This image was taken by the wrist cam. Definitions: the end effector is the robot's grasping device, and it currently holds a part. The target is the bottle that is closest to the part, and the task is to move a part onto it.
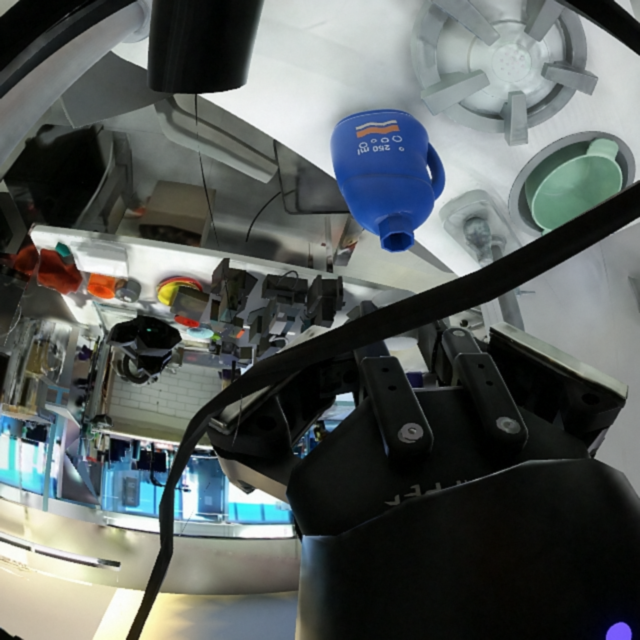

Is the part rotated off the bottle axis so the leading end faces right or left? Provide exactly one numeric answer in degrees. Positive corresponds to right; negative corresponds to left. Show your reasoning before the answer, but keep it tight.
Leading end at (395, 300)
20 mm back along its center line: (398, 337)
If it were straight, that would be at (400, 337)
The difference has a component of 1.4 px left
At about 2.07 px/mm, that's 1.4 / 2.07 = 0.7 mm
Its tail end leans asin(0.7 / 20) = 2° that way, so its leading end points right
Answer: 2
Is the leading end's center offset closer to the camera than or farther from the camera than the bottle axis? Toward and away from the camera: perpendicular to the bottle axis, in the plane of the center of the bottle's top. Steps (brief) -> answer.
Leading end at (395, 300), bottle at (397, 242)
Gap along the axis ≈ 34.3 mm
Pushed straight on, it lands at (387, 246)
Its miss has a component of 3.2 px farther from the camera
Scale that way ≈ 1.09 px/mm
Offset = 3.2 / 1.09 = 2.9 mm
Answer: Farther
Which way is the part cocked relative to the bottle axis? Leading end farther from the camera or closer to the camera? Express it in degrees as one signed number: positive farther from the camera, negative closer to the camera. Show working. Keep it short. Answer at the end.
Leading end at (395, 300)
20 mm back along its center line: (398, 337)
If it were straight, that would be at (400, 337)
The difference has a component of 0.0 px farther from the camera
At about 0.76 px/mm, that's 0.0 / 0.76 = 0.0 mm
Its tail end leans asin(0.0 / 20) = 0° that way
Answer: 0
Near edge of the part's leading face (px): (393, 288)
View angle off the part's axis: 62°
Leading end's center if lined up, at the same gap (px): (407, 296)
